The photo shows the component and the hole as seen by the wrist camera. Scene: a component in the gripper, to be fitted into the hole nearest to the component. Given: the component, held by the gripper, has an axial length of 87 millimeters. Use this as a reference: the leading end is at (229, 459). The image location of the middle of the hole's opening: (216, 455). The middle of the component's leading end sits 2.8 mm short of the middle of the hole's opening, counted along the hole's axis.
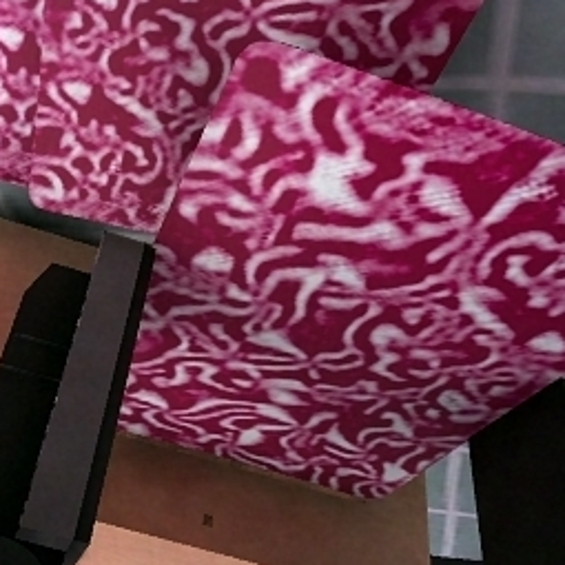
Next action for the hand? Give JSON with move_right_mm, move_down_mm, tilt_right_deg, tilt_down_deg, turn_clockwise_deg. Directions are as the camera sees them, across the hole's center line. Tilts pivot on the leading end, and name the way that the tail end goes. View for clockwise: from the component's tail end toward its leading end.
{"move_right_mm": -1.4, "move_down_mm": -1.6, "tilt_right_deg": 0, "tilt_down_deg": 0, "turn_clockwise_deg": 0}
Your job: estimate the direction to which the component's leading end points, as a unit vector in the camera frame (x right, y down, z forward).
[-0.29, 0.62, 0.73]
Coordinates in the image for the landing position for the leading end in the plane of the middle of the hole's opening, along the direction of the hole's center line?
(224, 465)
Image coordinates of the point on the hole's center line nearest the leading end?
(221, 449)
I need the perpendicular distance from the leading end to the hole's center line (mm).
2.1 mm
